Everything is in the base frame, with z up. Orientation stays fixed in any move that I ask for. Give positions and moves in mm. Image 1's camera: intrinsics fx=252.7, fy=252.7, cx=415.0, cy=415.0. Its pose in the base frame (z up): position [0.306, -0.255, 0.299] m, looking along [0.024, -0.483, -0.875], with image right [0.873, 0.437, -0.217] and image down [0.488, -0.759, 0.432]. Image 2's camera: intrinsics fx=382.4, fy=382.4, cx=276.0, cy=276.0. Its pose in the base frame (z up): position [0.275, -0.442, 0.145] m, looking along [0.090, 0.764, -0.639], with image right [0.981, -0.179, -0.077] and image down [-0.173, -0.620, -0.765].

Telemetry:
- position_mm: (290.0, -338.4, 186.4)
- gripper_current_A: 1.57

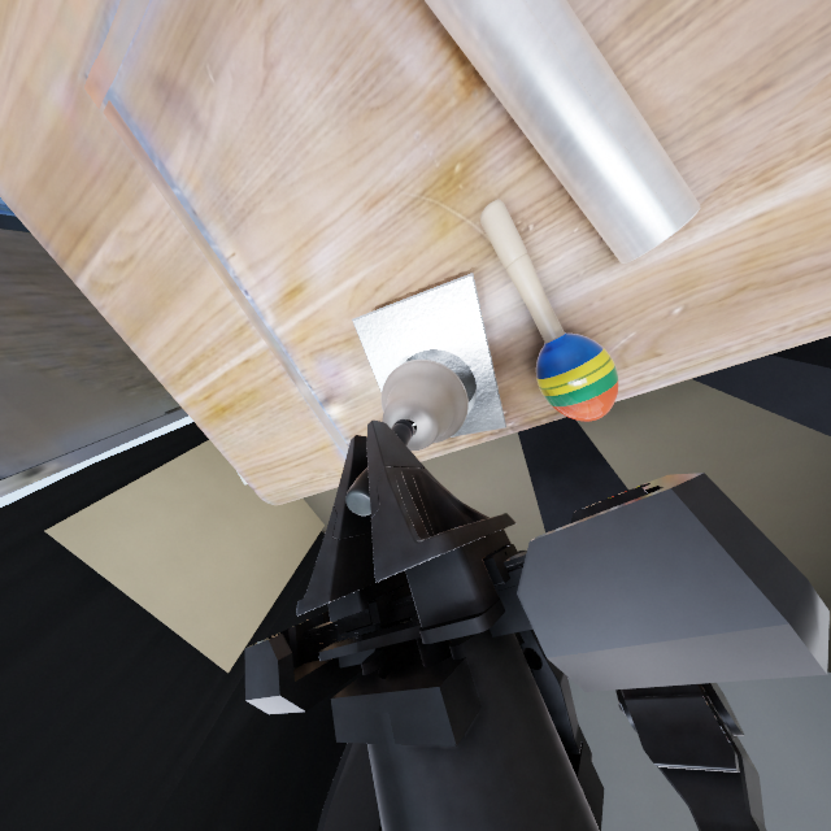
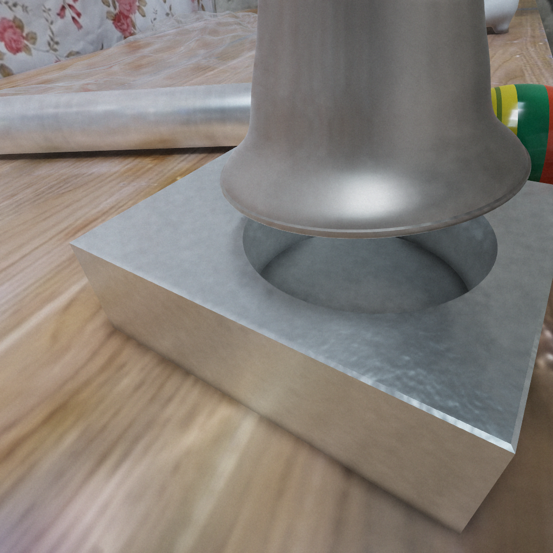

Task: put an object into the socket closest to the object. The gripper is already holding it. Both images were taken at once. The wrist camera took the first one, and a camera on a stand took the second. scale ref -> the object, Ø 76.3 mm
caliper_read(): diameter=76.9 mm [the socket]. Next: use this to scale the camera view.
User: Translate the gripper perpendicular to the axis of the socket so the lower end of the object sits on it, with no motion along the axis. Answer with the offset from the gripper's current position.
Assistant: (3.7, 5.4, 0.0)
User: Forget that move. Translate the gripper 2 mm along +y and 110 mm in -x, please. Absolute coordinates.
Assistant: (180.0, -336.4, 186.4)
